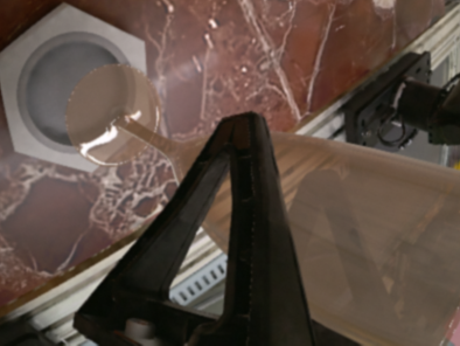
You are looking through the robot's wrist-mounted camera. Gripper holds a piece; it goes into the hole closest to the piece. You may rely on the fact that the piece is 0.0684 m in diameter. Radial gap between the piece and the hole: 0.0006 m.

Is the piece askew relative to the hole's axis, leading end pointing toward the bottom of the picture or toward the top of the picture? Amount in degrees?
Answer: down, 5 degrees
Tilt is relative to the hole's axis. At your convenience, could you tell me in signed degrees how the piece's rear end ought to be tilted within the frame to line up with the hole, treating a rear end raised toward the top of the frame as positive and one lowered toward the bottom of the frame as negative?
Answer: -5°
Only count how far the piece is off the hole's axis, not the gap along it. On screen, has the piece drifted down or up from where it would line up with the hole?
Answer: Down
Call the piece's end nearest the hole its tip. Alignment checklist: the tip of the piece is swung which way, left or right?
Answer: left
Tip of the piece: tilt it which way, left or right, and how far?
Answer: 6° to the right
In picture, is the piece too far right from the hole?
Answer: Yes
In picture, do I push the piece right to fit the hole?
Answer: No
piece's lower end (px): (115, 116)
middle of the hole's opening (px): (78, 95)
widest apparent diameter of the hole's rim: 106 px
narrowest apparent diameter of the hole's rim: 101 px
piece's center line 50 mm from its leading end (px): (149, 136)
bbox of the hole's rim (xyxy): [25, 41, 127, 146]
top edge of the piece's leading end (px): (106, 64)
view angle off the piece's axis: 25 degrees
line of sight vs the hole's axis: 20 degrees
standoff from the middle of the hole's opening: 6.9 mm
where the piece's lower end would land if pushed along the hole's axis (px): (112, 112)
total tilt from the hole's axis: 8 degrees
